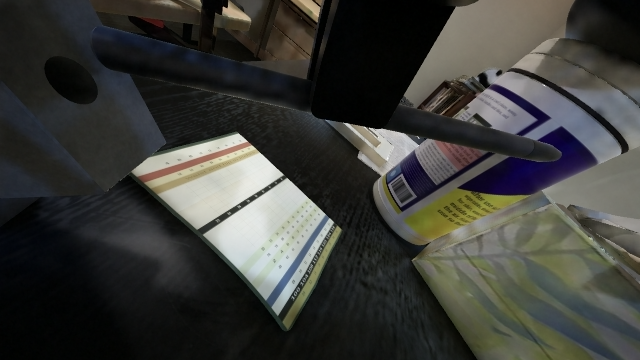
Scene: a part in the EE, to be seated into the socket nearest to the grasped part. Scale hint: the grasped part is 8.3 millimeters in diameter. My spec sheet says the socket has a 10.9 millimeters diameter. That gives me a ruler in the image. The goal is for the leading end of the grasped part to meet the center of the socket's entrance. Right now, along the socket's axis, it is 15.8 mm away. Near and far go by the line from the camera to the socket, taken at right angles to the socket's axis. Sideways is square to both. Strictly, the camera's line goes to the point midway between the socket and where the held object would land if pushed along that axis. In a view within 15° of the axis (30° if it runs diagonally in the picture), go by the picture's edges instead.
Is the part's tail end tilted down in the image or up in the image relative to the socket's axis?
down
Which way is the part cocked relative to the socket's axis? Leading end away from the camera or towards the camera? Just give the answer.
towards
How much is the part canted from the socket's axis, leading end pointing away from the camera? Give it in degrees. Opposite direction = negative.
-6.1
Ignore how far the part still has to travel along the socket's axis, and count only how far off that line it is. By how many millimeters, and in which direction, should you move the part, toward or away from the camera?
5.5 mm away from the camera
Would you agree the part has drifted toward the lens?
Yes
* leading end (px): (104, 47)
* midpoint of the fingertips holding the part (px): (341, 105)
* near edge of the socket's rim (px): (49, 83)
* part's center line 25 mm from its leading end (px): (229, 77)
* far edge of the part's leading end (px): (118, 48)
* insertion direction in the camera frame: [-1.00, 0.04, -0.05]
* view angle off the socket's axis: 44.9°
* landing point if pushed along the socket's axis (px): (25, 48)
